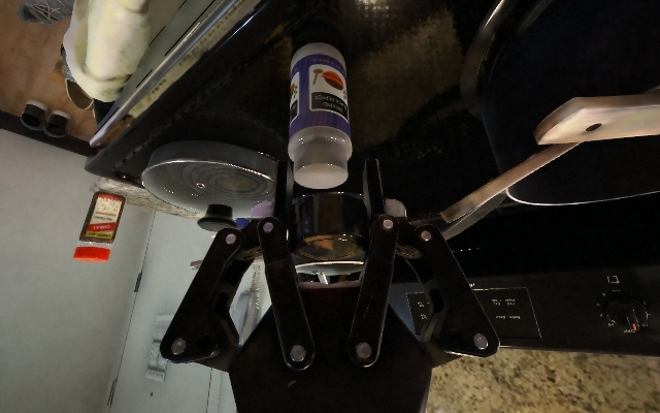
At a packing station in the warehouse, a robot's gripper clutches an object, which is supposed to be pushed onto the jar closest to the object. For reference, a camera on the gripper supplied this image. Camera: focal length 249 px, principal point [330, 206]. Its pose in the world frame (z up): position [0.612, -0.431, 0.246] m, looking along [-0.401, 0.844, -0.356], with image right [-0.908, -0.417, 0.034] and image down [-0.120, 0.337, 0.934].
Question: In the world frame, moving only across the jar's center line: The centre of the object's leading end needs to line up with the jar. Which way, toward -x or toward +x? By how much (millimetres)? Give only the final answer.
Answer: 5.9 mm -x
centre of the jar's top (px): [320, 177]
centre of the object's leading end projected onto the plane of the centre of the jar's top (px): [326, 160]
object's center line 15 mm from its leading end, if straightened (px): [328, 239]
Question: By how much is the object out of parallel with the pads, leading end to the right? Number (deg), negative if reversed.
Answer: -1.0
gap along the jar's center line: 35.4 mm
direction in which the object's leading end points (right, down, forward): [-0.04, -0.88, 0.48]
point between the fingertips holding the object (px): [326, 165]
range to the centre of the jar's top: 17.9 cm
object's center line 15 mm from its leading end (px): [328, 238]
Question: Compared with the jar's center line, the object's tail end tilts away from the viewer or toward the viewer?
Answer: toward
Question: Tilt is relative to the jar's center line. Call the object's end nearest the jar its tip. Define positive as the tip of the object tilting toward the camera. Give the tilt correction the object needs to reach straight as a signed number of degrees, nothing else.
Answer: 7.6
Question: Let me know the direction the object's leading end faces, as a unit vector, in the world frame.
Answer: [-0.05, 0.12, -0.99]
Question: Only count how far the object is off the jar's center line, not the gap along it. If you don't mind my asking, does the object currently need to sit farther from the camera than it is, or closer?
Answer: farther
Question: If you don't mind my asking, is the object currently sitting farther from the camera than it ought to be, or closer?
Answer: closer
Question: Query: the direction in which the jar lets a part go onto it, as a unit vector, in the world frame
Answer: [0.00, 0.00, -1.00]
